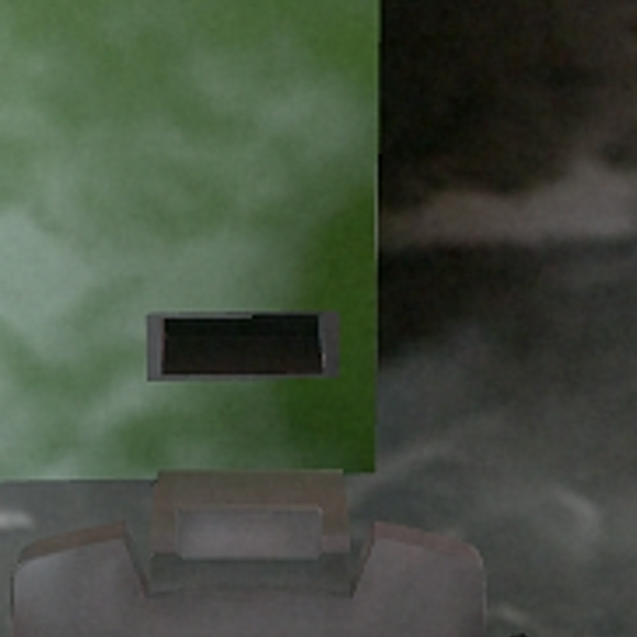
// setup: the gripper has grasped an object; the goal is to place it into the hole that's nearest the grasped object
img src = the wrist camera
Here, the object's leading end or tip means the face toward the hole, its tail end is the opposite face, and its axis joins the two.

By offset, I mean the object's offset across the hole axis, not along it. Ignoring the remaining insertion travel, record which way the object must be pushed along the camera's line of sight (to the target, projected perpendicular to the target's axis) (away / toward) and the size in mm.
Away, 2.8 mm
